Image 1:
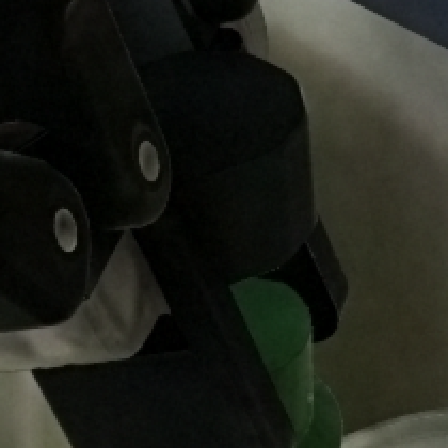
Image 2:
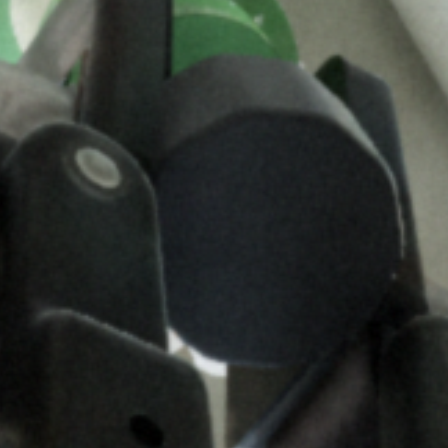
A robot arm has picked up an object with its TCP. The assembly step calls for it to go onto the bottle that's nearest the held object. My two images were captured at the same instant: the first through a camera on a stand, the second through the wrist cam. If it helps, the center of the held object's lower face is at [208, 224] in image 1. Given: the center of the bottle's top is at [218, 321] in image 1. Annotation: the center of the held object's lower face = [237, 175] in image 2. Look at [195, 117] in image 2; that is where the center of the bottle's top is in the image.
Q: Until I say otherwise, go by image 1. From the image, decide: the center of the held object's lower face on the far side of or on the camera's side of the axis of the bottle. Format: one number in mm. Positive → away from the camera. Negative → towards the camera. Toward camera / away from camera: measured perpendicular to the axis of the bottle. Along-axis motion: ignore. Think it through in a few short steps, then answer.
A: Image 1: leading end at [208, 224], bottle at [218, 321]
Image 2: leading end at [237, 175], bottle at [195, 117]
Let g be the gap along the axis, d the offset away from image 1's camera, and s the offset to the right in image 1
s ≈ -1.1 mm
In image 1 it looks 10.2 mm out along the axis: 0.76 g + 0.65 d = 10.2
In image 2 it looks 6.2 mm out along the axis: 0.31 g - 0.73 d - 0.6 s = 6.2
Solving: g = 14.6 mm, d = -1.4 mm
=> -1.4
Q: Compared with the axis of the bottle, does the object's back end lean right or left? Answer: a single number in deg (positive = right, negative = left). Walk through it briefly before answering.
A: Leading end at [208, 224]
10 mm back along its center line: [198, 146]
If it were straight, that would be at [209, 147]
The difference has a component of 10.3 px left
At about 9.95 px/mm, that's 10.3 / 9.95 = 1.0 mm
Its back end leans asin(1.0 / 10) = 6° that way, so its leading end points right
=> -6
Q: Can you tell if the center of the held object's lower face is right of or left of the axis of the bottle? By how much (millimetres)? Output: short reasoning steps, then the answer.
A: Leading end at [208, 224], bottle at [218, 321]
Gap along the axis ≈ 14.6 mm
Pushed straight on, it lands at [207, 329]
Its miss has a component of 10.7 px left
Scale that way ≈ 9.42 px/mm
Offset = 10.7 / 9.42 = 1.1 mm
=> left, 1.1 mm
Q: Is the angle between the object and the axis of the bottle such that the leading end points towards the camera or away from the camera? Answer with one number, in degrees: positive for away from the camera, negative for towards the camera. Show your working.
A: If it were straight, the object would be seen about 51° from end-on
It's seen about 53° from end-on
Its back end leans 53 - 51 = 2° away from the camera, so its leading end points towards the camera
=> -2
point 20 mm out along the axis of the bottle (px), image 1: [220, 175]
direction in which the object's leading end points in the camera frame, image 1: [-0.01, 0.78, 0.62]
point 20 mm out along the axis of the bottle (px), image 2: [238, 176]
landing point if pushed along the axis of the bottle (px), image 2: [206, 132]
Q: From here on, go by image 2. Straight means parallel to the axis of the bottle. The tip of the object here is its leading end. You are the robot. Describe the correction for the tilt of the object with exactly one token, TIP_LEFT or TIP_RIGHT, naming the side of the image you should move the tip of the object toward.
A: TIP_LEFT
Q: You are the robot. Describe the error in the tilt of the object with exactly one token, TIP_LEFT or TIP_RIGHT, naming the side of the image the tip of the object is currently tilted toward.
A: TIP_RIGHT
